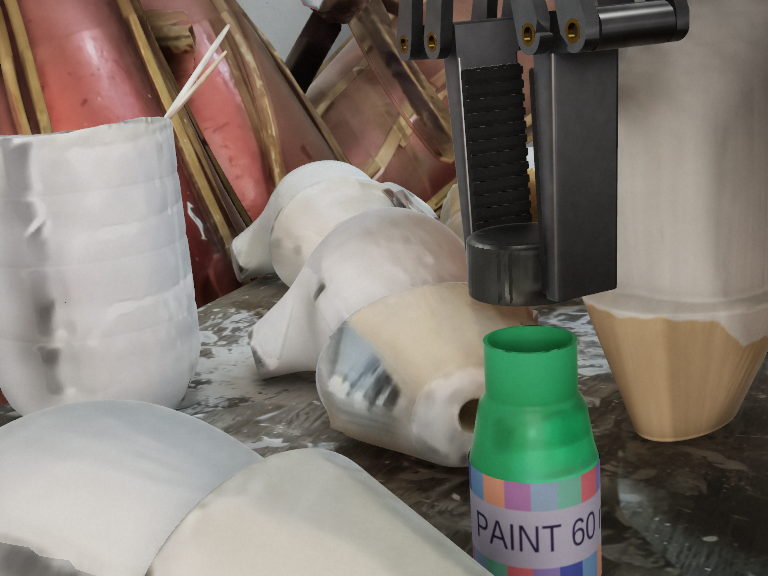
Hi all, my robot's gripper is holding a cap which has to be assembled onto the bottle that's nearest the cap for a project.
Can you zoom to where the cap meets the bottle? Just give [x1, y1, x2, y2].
[390, 200, 580, 390]
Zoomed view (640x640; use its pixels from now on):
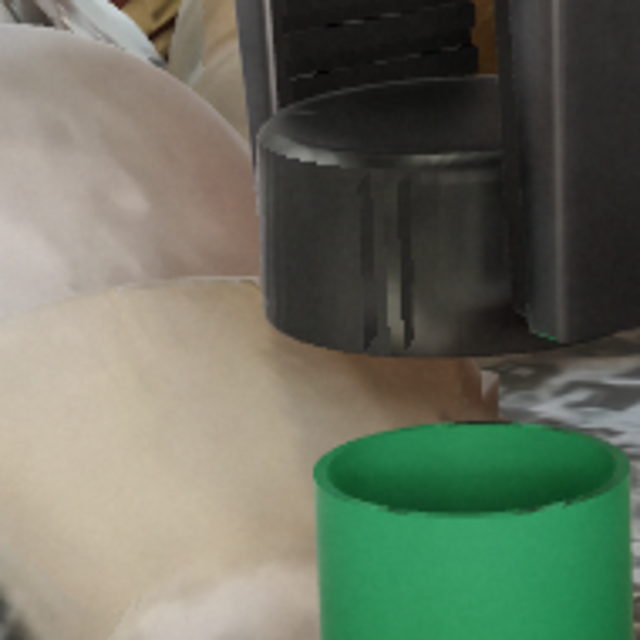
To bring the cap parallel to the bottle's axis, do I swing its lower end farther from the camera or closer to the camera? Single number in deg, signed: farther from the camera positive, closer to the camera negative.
0
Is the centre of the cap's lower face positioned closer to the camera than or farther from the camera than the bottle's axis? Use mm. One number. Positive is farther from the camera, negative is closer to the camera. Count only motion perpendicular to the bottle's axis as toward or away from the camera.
5.4
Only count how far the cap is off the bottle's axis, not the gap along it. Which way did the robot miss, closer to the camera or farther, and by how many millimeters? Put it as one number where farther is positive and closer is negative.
+5.4 mm
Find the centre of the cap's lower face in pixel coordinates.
(461, 303)
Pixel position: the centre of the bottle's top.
(470, 467)
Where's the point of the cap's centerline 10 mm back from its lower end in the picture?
(457, 195)
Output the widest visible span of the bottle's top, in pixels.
318
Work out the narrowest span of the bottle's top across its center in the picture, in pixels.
97
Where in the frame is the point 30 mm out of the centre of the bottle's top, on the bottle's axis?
(459, 138)
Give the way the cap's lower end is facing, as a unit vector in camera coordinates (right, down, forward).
[0.08, 0.96, 0.25]
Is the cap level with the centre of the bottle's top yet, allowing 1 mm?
No
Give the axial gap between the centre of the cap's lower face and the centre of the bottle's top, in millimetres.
13.7
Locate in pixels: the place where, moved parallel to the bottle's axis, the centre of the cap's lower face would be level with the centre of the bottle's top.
(466, 449)
